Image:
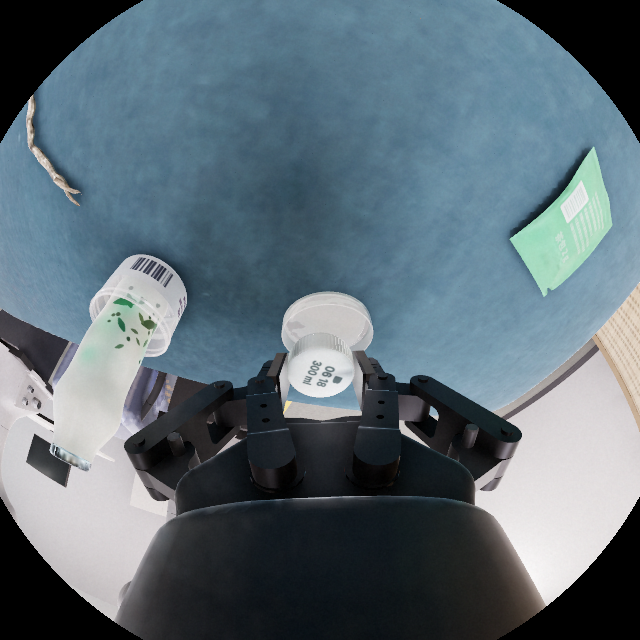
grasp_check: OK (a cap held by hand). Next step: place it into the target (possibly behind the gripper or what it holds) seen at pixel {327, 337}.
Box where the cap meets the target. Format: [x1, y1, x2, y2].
[240, 250, 430, 440]
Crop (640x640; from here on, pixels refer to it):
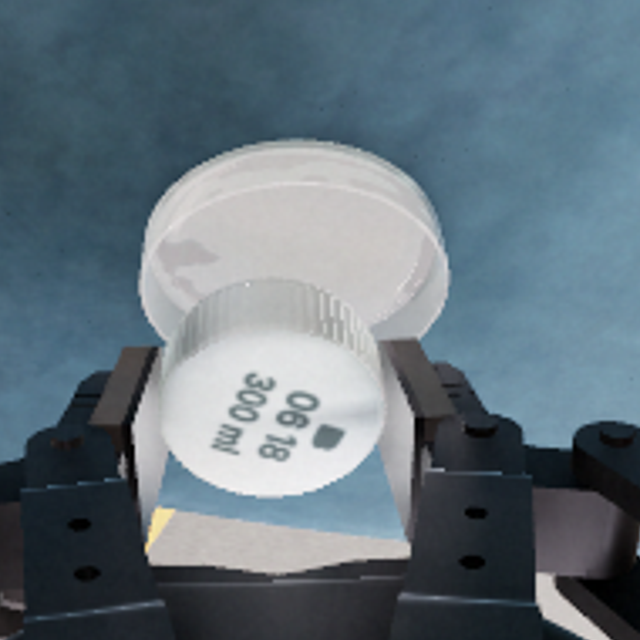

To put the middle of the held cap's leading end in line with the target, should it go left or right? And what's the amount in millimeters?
Right, 5.0 mm

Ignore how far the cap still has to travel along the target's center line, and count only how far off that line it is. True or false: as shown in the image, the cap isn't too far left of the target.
False

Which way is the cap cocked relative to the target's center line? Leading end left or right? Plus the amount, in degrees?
Left, 1.1°

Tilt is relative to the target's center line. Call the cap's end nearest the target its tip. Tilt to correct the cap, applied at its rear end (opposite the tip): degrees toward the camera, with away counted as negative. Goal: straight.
-16.9°

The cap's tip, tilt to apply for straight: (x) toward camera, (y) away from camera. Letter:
x

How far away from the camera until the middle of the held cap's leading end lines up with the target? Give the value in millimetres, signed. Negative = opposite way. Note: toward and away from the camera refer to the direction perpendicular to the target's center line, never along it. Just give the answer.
-6.3
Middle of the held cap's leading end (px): [270, 362]
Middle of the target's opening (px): [295, 296]
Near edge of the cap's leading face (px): [266, 275]
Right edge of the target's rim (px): [443, 291]
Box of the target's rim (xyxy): [144, 185, 443, 380]
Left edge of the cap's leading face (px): [168, 365]
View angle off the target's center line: 50.3°
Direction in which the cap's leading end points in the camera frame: [-0.02, -0.49, 0.87]
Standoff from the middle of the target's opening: 11.0 mm
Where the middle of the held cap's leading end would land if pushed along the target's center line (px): [269, 317]
